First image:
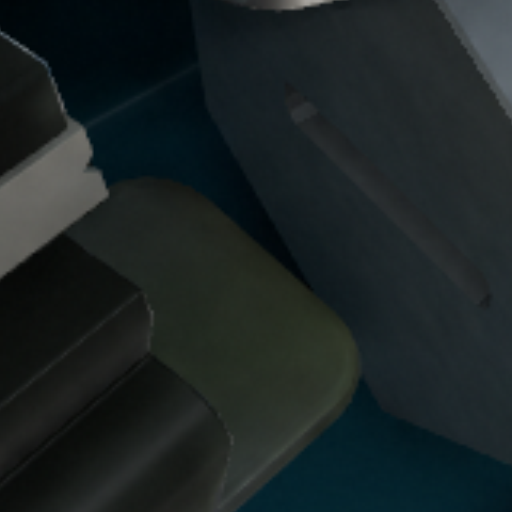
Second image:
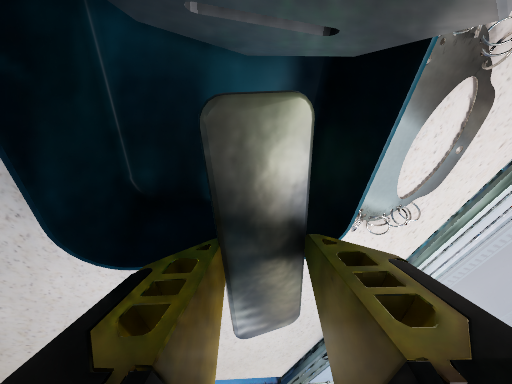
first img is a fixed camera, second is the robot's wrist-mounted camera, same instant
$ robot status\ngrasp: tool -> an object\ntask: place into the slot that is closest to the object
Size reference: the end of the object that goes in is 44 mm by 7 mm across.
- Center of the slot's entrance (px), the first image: [383, 193]
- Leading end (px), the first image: [272, 262]
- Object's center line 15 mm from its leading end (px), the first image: [186, 328]
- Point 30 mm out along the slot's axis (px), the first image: [202, 310]
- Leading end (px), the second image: [258, 91]
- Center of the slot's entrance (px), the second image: [265, 20]
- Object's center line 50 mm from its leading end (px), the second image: [263, 215]
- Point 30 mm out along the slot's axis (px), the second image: [255, 125]
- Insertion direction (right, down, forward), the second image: [0.11, -0.87, -0.48]
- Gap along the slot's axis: 18.7 mm
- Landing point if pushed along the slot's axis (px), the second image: [265, 20]
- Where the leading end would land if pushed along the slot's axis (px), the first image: [382, 191]

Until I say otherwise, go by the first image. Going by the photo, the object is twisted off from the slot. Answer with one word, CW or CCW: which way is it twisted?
CW

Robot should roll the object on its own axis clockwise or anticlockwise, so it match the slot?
anticlockwise

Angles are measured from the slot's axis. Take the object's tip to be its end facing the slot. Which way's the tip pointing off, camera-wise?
Away from the camera.

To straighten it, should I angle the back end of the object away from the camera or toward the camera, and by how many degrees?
Away from the camera, 9 degrees

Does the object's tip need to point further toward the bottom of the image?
Yes

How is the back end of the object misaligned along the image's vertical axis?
Tilted down

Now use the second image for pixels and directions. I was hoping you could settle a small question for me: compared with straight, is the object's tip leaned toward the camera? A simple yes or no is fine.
No

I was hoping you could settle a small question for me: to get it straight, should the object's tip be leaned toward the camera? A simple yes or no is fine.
Yes
